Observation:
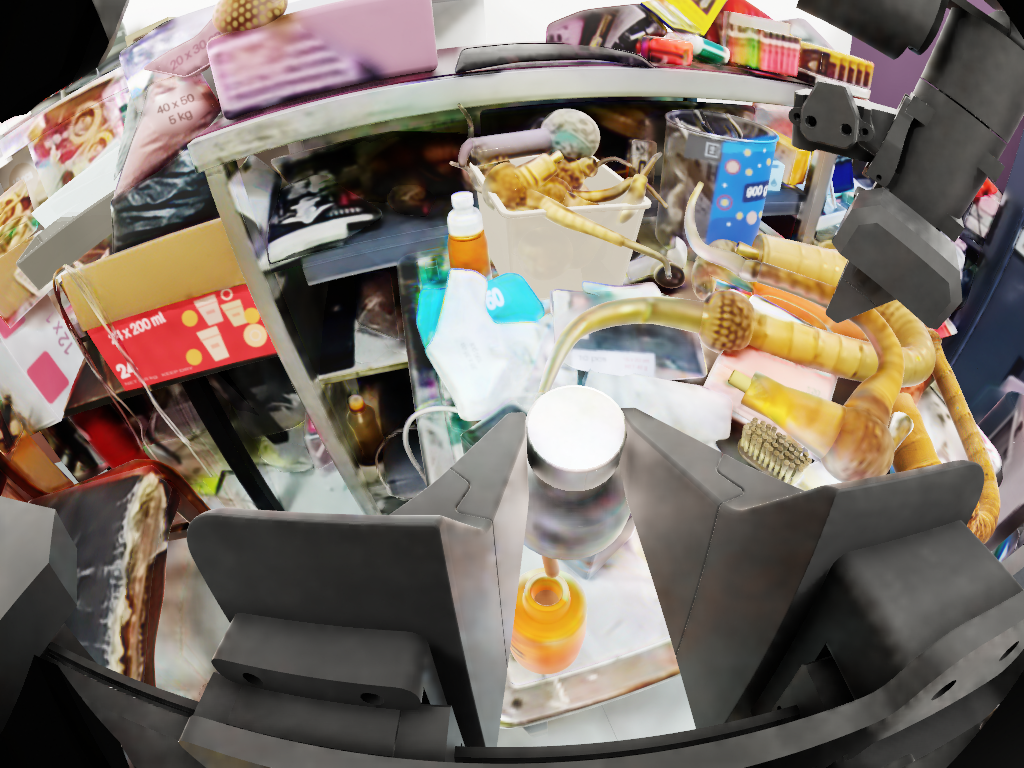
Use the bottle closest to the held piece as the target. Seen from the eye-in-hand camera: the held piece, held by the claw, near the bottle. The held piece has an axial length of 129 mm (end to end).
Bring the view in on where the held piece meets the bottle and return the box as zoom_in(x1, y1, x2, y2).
zoom_in(510, 530, 610, 630)
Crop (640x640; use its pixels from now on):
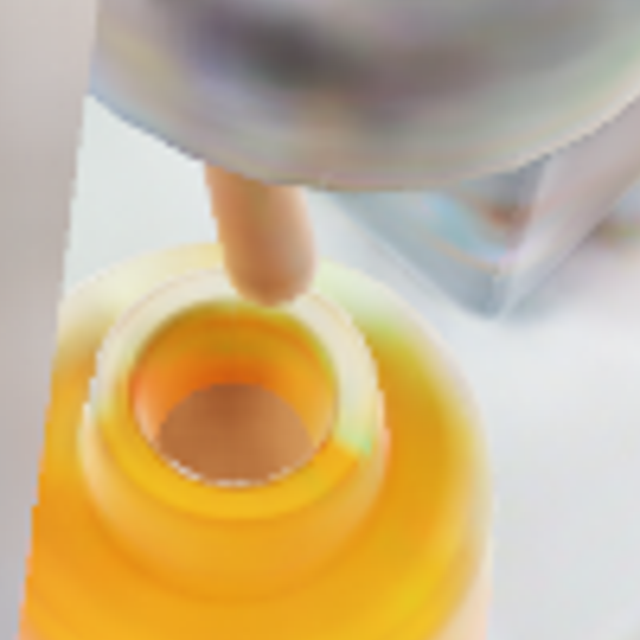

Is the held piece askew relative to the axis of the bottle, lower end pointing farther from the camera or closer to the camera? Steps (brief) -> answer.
If it were straight, the held piece would be seen about 22° from end-on
It's seen about 15° from end-on
Its upper end leans 22 - 15 = 7° closer to the camera, so its lower end points farther from the camera
Answer: farther

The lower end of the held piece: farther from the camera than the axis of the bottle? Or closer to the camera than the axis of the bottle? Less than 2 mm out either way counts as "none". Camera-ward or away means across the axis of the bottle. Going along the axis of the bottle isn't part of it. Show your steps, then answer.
Lower end at (271, 264), bottle at (235, 390)
Gap along the axis ≈ 6.3 mm
Pushed straight in, it lands at (269, 296)
Its miss has a component of 94.1 px farther from the camera
Scale that way ≈ 12.48 px/mm
Offset = 94.1 / 12.48 = 7.5 mm
Answer: farther
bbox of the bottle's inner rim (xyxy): [134, 300, 336, 482]
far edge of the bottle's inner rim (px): (239, 298)
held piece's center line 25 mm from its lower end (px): (283, 169)
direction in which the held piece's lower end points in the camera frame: [0.05, 0.60, 0.80]
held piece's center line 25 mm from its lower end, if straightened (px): (278, 119)
